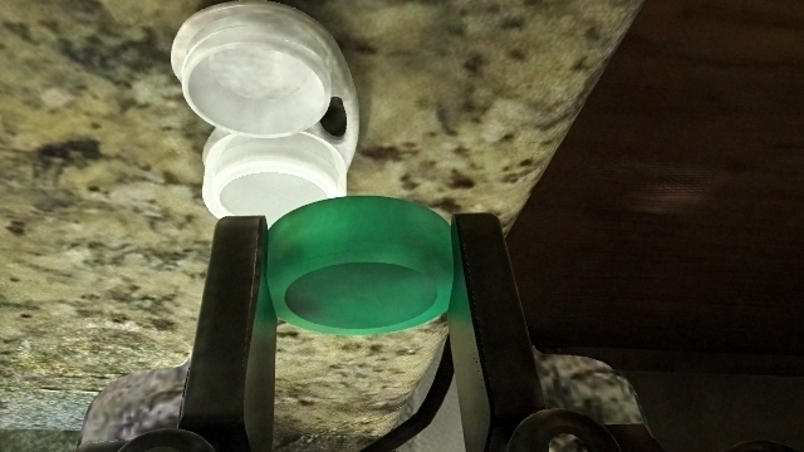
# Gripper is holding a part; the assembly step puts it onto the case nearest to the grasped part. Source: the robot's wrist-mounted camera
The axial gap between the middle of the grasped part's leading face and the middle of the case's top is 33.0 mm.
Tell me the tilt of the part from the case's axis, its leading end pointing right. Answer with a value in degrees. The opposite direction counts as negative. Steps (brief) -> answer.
Leading end at [360, 246]
10 mm back along its center line: [361, 303]
If it were straight, that would be at [360, 303]
The difference has a component of 1.5 px right
At about 6.51 px/mm, that's 1.5 / 6.51 = 0.2 mm
Its tail end leans asin(0.2 / 10) = 1° that way, so its leading end points left
Answer: -1
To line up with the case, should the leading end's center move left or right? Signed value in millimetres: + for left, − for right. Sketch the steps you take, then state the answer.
Leading end at [360, 246], case at [257, 94]
Gap along the axis ≈ 33.0 mm
Pushed straight on, it lands at [359, 87]
Its miss has a component of 101.9 px right
Scale that way ≈ 5.54 px/mm
Offset = 101.9 / 5.54 = 18.4 mm
Answer: 18.4
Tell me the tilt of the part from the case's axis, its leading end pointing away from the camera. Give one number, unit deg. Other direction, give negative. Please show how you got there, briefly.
If it were straight, the part would be seen about 61° from end-on
It's seen about 60° from end-on
Its tail end leans 61 - 60 = 1° closer to the camera, so its leading end points farther from the camera
Answer: 1
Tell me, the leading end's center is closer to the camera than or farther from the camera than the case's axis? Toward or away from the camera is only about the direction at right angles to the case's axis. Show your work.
Leading end at [360, 246], case at [257, 94]
Gap along the axis ≈ 33.0 mm
Pushed straight on, it lands at [359, 87]
Its miss has a component of 13.8 px closer to the camera
Scale that way ≈ 3.59 px/mm
Offset = 13.8 / 3.59 = 3.8 mm
Answer: Closer
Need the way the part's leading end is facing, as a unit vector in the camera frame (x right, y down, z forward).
[-0.05, -0.86, 0.51]
